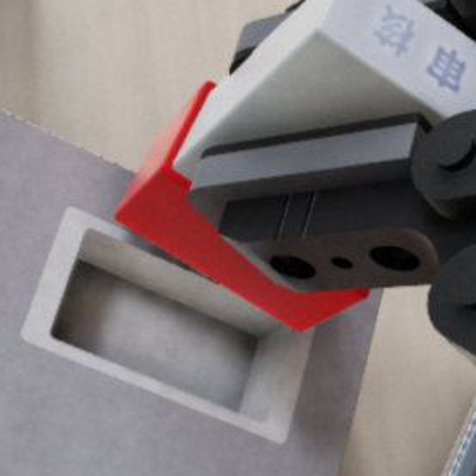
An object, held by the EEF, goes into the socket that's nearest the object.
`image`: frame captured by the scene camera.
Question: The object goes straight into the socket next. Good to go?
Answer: No. Turn the object 9° anticlockwise, as seen from its back end. Shift the object 7 mm to the left and 16 mm toward the bottom of the picture. Then guide it straight in.
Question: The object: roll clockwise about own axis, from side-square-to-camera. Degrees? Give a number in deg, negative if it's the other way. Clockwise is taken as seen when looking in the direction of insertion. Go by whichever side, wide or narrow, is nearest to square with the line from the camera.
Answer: -23
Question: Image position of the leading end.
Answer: [229, 235]
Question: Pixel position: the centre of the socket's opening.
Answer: [177, 326]
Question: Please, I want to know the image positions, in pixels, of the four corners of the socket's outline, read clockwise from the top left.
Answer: [86, 225], [294, 318], [266, 425], [48, 336]
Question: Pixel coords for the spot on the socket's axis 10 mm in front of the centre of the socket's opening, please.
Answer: [201, 311]
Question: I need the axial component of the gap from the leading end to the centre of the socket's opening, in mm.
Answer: 4
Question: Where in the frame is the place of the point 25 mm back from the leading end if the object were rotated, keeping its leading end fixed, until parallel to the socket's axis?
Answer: [298, 184]
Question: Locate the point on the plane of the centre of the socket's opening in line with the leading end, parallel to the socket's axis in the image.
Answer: [219, 242]
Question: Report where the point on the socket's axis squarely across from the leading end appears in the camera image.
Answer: [187, 320]
